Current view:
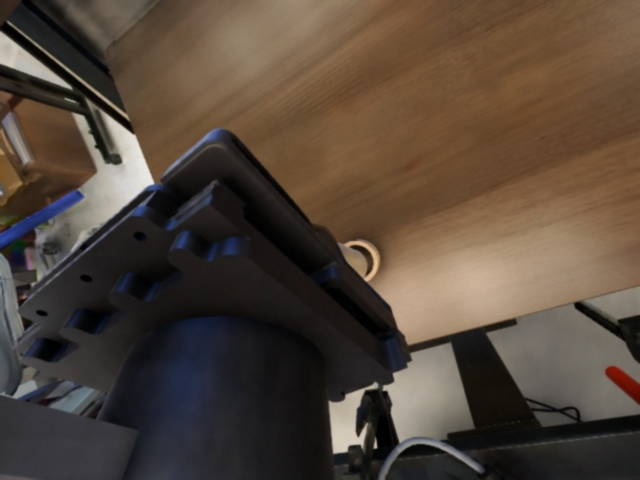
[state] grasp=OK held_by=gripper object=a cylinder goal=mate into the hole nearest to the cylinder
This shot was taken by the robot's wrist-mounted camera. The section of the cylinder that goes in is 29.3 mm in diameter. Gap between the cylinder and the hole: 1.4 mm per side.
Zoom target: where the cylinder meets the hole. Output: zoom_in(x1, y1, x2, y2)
zoom_in(320, 190, 420, 290)
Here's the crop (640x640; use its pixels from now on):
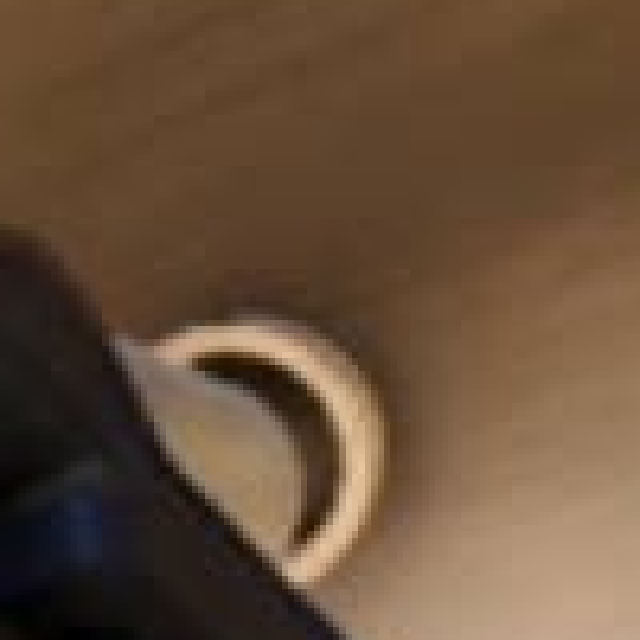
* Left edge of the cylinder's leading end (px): [100, 485]
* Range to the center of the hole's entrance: 26.9 cm
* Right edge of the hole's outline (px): [344, 470]
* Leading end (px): [200, 490]
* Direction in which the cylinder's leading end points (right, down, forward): [0.44, 0.17, 0.88]
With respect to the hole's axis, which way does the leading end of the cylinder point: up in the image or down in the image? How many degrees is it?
Unclear from this view: probably between 3 degrees up and 25 degrees down. I'd look again from closer, or from another side.
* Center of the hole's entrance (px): [231, 463]
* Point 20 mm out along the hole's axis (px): [201, 488]
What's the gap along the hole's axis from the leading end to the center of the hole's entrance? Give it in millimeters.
Can't tell exactly at this size: probably 0 to 28 mm. A closer look would settle it.
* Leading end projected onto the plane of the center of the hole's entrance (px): [232, 464]
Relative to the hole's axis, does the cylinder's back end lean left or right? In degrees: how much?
Hard to tell from this view: probably between 12 degrees left and 17 degrees right. I'd look again from closer, or from another side.
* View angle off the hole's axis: 15 degrees
